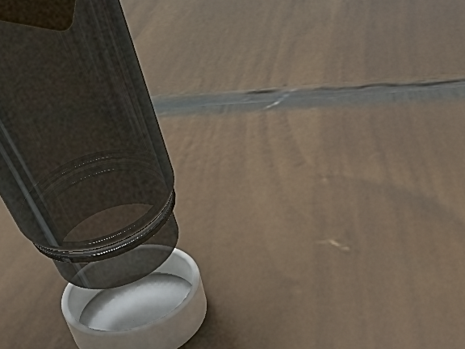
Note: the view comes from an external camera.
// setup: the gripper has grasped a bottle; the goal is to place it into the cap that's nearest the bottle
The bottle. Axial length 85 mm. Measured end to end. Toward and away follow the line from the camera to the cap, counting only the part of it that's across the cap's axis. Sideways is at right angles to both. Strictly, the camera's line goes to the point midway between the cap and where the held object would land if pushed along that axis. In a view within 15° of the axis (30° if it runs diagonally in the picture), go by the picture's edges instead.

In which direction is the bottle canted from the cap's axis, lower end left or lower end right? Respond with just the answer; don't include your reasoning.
right

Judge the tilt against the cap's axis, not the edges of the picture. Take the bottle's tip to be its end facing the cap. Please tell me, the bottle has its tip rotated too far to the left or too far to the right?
Too far to the right.

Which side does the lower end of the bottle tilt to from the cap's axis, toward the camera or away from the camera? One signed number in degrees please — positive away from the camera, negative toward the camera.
5

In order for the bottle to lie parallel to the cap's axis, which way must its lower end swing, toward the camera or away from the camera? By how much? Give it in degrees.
5 degrees toward
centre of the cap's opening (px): [130, 285]
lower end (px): [117, 243]
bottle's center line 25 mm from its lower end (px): [80, 158]
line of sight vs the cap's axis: 53 degrees
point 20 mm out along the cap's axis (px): [108, 220]

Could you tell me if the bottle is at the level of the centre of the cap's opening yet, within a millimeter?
no
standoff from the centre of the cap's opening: 13.2 mm
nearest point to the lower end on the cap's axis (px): [116, 243]
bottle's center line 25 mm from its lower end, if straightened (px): [86, 151]
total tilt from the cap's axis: 6 degrees
